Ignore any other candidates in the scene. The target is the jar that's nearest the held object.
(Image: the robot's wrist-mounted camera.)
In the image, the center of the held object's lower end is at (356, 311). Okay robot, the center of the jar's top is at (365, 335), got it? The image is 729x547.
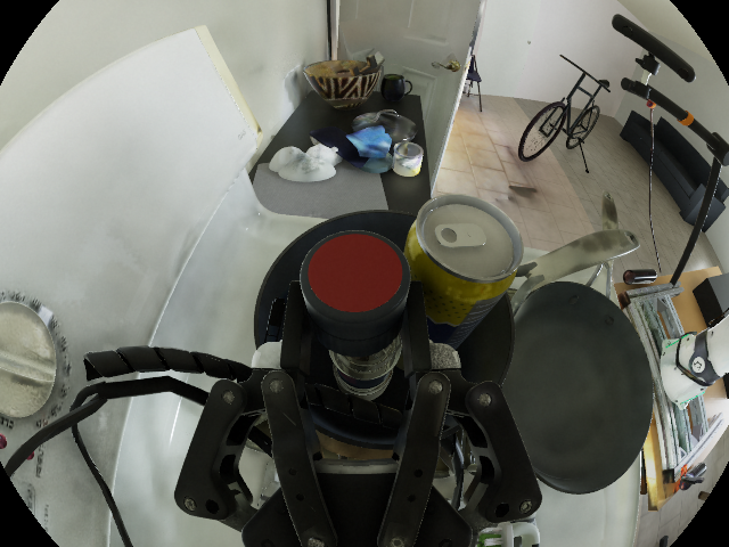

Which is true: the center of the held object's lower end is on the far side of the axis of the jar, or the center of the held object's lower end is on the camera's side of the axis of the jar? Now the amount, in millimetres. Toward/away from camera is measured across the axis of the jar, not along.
far side, 4 mm
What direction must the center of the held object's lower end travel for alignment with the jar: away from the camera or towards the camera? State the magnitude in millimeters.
towards, 4 mm
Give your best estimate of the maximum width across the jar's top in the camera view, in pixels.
65 px
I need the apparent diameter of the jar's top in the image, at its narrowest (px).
59 px
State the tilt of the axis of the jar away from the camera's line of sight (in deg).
21 degrees
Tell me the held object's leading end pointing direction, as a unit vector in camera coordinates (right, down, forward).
[-0.01, 0.56, 0.83]
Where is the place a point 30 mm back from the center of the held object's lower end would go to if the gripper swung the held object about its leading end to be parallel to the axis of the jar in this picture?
(355, 275)
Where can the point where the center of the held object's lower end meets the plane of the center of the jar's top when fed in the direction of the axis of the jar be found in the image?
(356, 327)
